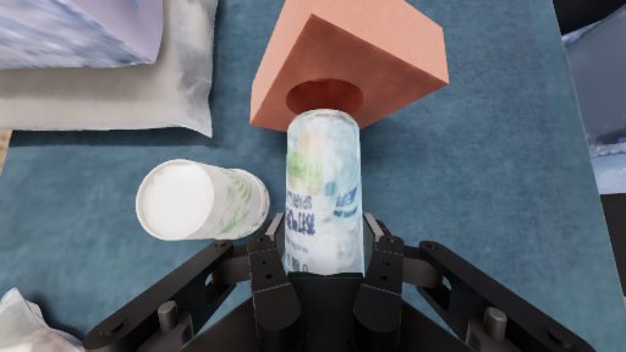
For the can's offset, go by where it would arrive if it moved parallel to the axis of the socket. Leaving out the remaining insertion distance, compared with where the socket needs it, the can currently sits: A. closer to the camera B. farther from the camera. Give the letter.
B

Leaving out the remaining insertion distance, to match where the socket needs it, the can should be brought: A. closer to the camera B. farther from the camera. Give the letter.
A

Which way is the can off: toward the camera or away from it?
Away from the camera, 8.7 mm.
